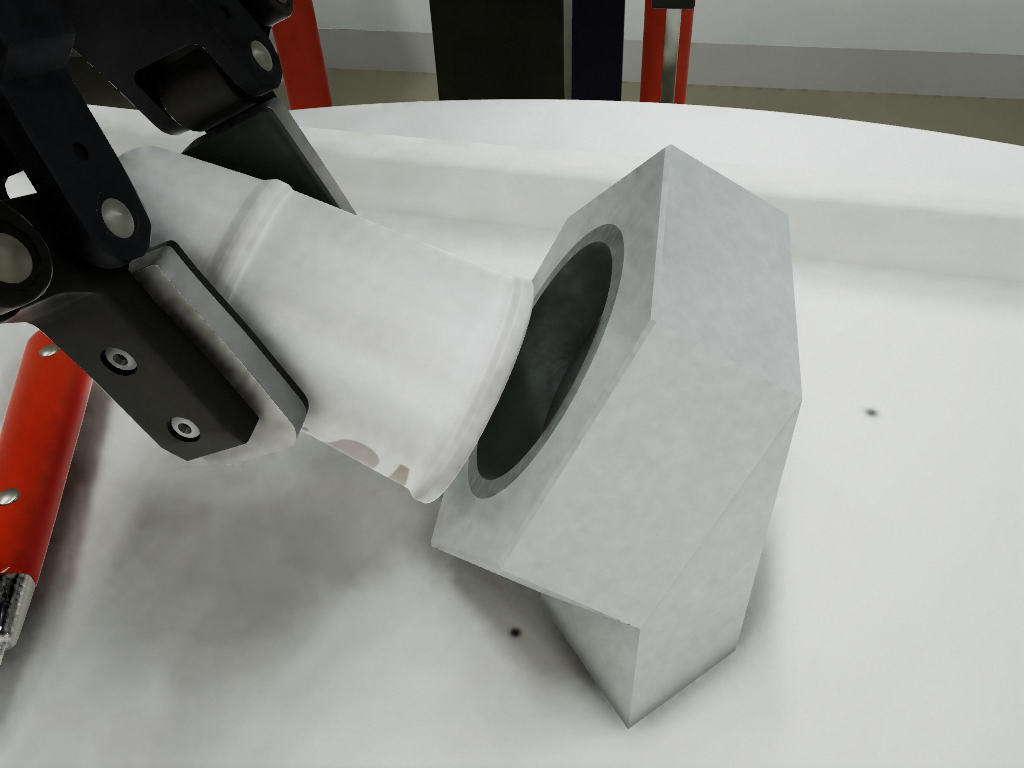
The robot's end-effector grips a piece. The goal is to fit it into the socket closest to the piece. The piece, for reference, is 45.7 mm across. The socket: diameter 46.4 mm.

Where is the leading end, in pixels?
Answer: (477, 390)
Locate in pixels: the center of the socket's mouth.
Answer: (539, 359)
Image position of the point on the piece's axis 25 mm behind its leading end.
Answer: (353, 332)
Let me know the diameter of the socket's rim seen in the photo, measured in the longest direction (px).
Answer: 264
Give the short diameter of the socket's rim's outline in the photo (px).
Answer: 72
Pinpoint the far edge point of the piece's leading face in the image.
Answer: (461, 379)
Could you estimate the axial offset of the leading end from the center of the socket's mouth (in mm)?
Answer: 5.4
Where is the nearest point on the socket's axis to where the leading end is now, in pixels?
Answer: (513, 345)
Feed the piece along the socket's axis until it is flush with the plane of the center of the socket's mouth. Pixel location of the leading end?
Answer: (502, 402)
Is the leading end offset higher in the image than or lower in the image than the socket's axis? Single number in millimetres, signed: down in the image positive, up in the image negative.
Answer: 10.1
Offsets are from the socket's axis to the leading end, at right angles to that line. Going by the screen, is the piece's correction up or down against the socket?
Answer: The correction is up on the screen.
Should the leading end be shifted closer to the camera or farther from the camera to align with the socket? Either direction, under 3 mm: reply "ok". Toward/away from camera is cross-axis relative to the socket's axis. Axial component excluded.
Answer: Closer
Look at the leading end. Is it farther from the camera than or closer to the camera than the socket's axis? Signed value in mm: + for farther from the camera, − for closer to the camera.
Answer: 9.8
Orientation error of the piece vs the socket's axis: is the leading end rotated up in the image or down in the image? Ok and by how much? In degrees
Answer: 1° up
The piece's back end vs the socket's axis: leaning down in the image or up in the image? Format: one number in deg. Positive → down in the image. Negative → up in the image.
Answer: 1
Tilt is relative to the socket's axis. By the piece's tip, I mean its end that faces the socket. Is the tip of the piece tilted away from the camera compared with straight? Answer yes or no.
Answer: no
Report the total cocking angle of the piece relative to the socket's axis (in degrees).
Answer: 3
